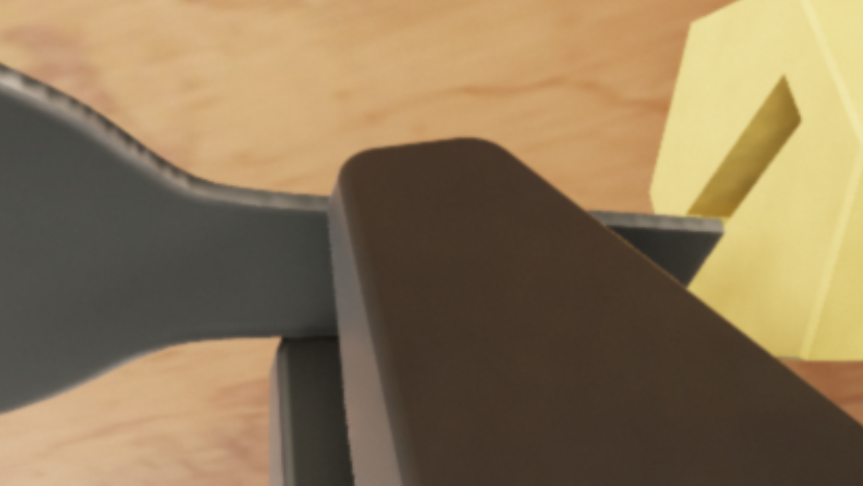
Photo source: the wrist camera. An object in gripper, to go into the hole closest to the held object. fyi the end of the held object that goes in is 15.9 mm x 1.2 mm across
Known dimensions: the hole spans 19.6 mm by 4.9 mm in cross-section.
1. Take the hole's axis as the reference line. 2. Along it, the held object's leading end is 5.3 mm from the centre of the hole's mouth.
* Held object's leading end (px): (690, 274)
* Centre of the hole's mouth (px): (739, 171)
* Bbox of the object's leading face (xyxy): [657, 218, 726, 326]
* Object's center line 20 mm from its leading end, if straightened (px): (440, 268)
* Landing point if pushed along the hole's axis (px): (748, 276)
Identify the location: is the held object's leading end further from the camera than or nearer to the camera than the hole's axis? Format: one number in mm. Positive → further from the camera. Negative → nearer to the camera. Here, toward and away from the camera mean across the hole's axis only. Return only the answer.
-2.2
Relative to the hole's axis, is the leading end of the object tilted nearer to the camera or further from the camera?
Nearer
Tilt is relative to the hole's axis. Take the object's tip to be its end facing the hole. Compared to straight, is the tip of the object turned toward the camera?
Yes
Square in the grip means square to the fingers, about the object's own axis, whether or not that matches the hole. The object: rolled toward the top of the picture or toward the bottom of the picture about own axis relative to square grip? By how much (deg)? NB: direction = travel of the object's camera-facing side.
1 degree down
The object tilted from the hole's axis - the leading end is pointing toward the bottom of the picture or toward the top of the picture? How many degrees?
1 degree up
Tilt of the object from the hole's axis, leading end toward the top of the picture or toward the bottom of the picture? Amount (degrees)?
1 degree up
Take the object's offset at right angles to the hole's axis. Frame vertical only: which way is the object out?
Toward the bottom
